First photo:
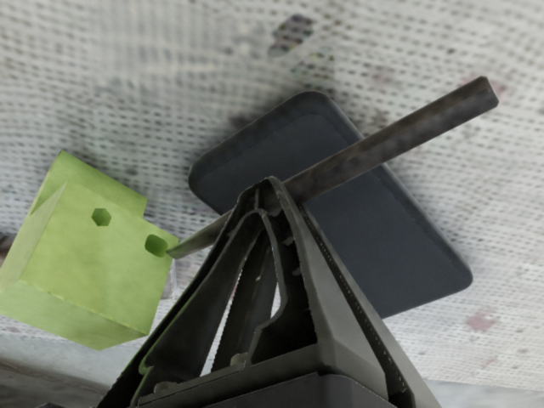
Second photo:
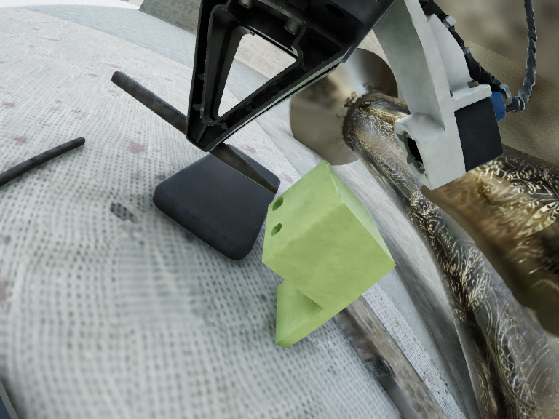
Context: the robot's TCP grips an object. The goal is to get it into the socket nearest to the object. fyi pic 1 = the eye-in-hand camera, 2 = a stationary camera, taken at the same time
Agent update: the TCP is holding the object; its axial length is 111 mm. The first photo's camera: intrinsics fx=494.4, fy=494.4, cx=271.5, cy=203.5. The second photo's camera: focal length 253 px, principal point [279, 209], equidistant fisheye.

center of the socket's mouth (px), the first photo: [156, 245]
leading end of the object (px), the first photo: [171, 255]
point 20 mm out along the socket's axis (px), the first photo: [188, 228]
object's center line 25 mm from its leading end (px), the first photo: [225, 227]
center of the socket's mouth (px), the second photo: [277, 204]
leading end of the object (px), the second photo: [276, 191]
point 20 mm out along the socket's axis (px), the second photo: [247, 175]
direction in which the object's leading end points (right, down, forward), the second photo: [0.80, 0.58, 0.14]
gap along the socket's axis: 3.4 mm
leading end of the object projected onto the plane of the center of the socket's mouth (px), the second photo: [281, 196]
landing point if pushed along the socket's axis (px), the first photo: [166, 257]
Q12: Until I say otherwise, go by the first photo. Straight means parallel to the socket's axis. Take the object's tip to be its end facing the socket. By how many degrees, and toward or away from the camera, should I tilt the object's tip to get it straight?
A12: 14 degrees, away from the camera.
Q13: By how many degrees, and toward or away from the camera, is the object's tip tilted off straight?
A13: 14 degrees, toward the camera.
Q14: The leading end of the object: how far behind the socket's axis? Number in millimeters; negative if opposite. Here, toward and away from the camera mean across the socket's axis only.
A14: 1.4
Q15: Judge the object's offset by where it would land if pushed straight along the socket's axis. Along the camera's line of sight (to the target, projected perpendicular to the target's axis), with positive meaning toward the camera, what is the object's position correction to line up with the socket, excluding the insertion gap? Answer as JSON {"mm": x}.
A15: {"mm": 1.4}
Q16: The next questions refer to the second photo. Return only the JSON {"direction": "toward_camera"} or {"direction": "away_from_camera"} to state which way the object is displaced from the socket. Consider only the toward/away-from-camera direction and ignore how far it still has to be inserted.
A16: {"direction": "away_from_camera"}
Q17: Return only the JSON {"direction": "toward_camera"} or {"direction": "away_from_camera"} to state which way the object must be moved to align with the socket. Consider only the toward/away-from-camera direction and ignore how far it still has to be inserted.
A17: {"direction": "toward_camera"}
